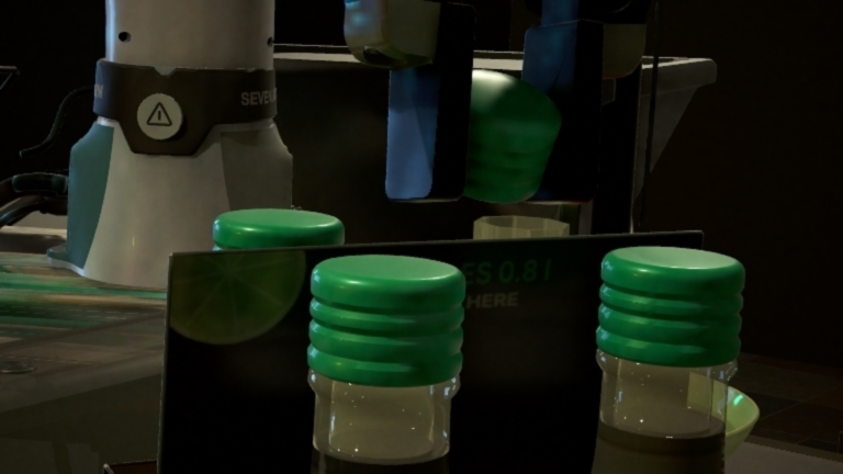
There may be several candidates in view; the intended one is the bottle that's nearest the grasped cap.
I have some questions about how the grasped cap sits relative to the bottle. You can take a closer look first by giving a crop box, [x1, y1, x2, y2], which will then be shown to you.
[330, 0, 650, 320]
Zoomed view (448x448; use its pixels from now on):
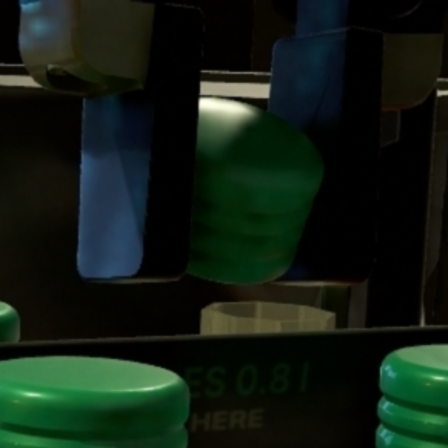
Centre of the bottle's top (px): (268, 311)
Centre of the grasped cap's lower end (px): (207, 239)
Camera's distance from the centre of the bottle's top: 34.5 cm
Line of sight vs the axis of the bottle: 82°
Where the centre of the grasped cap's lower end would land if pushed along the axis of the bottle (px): (202, 316)
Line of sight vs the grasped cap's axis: 63°
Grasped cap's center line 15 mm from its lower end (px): (237, 151)
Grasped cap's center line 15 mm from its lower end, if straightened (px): (212, 137)
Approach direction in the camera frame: [-0.05, 0.99, 0.16]
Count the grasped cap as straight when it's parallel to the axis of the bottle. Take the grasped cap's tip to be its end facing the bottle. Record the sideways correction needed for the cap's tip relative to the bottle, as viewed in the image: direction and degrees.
Right, 14°
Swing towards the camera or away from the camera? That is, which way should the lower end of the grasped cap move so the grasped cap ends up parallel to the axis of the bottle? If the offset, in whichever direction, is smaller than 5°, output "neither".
Towards
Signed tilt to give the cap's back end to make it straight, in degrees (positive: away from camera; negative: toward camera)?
+21°
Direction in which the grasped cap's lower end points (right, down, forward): [-0.27, 0.82, 0.50]
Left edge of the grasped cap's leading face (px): (122, 215)
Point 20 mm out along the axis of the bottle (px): (276, 179)
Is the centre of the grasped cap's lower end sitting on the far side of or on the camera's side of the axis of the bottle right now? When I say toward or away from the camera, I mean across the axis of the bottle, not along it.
Camera's side
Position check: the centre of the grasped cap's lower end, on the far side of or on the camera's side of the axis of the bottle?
Camera's side
